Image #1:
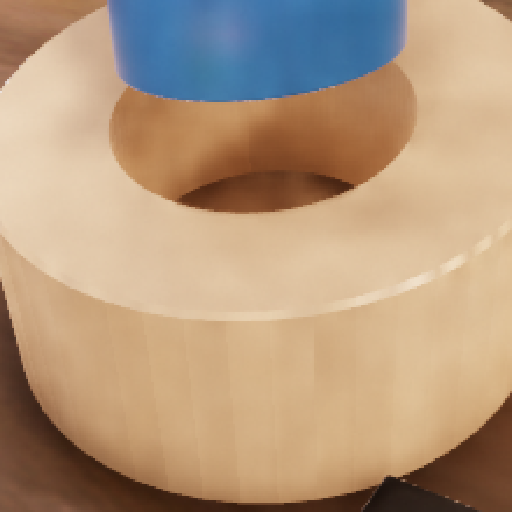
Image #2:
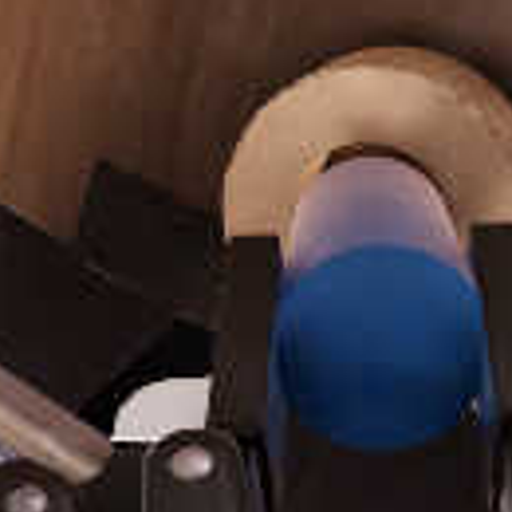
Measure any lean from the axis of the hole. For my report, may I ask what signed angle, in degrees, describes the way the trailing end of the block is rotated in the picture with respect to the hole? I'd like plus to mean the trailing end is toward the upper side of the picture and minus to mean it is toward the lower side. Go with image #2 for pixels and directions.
+3.3°
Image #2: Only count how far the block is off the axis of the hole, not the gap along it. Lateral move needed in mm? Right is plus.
-1.7 mm
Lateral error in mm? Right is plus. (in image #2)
1.7 mm
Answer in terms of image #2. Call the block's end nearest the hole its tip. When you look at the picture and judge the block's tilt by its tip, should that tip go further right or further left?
The tip should go further right.
